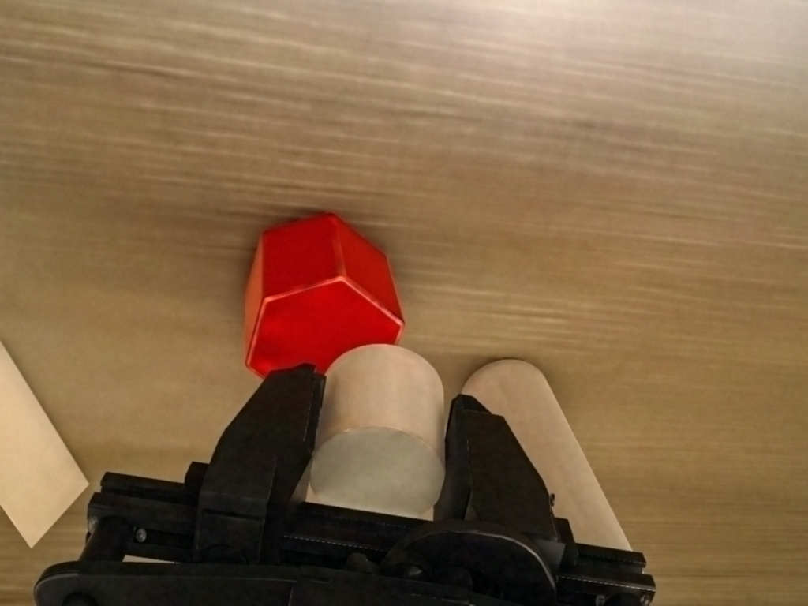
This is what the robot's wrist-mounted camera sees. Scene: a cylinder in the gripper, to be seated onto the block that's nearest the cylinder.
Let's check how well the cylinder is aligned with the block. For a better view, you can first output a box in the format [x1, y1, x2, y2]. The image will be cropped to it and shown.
[150, 70, 620, 540]
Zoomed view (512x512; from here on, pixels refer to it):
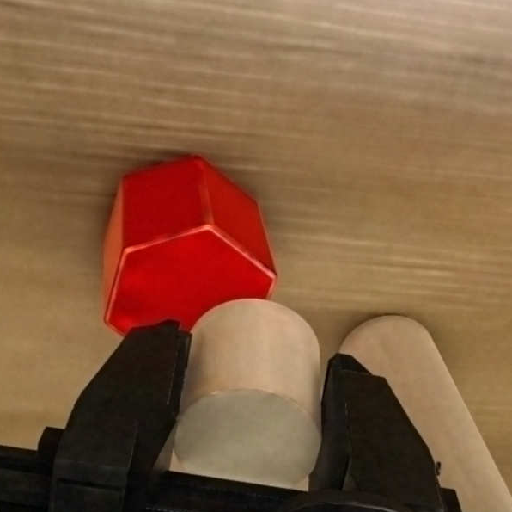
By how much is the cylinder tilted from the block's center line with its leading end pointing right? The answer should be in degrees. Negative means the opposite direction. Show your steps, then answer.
Leading end at (253,351)
20 mm back along its center line: (248,414)
If it were straight, that would be at (264,410)
The difference has a component of 16.4 px left
At about 4.95 px/mm, that's 16.4 / 4.95 = 3.3 mm
Its back end leans asin(3.3 / 20) = 9° that way, so its leading end points right
Final answer: 9
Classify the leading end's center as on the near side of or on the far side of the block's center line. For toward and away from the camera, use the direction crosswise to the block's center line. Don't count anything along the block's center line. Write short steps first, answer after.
Leading end at (253,351), block at (191,300)
Gap along the axis ≈ 21.7 mm
Pushed straight on, it lands at (243,298)
Its miss has a component of 5.0 px to the far side
Scale that way ≈ 3.5 px/mm
Offset = 5.0 / 3.5 = 1.4 mm
Final answer: far side
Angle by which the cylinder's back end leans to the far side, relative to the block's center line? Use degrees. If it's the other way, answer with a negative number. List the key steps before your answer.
If it were straight, the cylinder would be seen about 37° from end-on
It's seen about 39° from end-on
Its back end leans 39 - 37 = 2° to the far side, so its leading end points to the near side
Final answer: 2
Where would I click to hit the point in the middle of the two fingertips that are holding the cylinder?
(250,385)
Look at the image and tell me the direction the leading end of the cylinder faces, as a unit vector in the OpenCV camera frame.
[0.03, -0.54, 0.84]
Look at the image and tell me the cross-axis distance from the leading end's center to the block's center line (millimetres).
12.6
